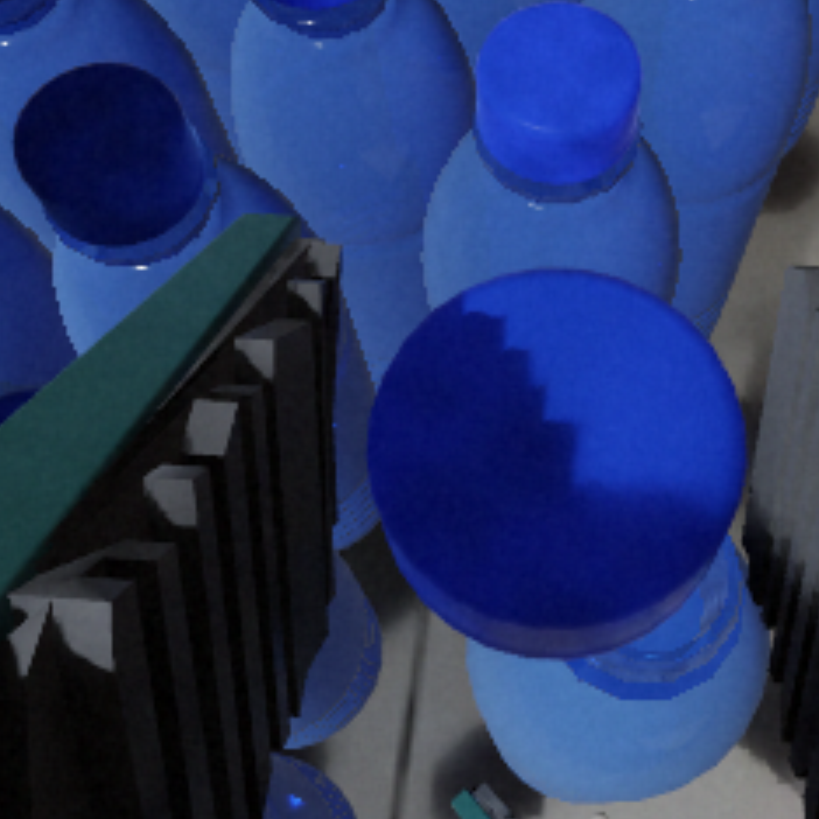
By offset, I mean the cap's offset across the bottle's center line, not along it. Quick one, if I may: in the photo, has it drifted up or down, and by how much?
Down, 4.8 mm
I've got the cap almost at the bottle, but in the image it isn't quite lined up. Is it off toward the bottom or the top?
bottom
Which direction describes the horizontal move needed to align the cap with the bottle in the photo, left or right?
Right
